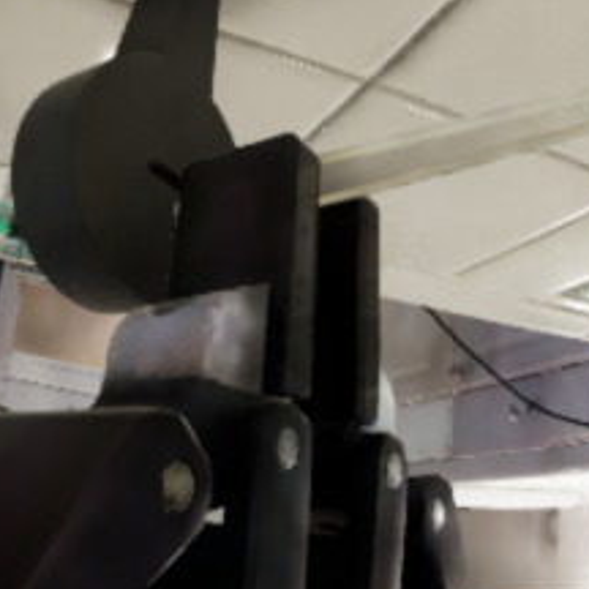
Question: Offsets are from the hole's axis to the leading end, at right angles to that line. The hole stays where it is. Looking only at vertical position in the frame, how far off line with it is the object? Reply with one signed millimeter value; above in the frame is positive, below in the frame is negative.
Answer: -7 mm
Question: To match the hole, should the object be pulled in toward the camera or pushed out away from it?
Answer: Pushed out
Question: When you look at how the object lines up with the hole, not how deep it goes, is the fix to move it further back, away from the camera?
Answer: Yes
